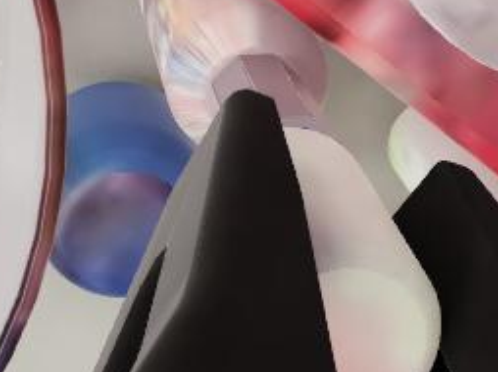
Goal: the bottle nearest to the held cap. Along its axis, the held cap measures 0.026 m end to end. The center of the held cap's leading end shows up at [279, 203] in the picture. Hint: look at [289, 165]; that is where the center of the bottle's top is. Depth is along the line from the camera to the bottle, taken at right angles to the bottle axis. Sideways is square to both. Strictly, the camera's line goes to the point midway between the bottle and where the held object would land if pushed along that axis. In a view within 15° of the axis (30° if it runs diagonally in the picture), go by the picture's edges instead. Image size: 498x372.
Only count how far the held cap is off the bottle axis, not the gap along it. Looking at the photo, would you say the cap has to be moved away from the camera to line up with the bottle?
Yes
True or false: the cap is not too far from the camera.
True
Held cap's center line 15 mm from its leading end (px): [310, 278]
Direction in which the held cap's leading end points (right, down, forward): [-0.18, -0.39, 0.90]
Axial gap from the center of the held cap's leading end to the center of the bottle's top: 19.7 mm
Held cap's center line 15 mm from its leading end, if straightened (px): [312, 278]
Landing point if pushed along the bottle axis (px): [246, 129]
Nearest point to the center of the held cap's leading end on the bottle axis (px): [327, 244]
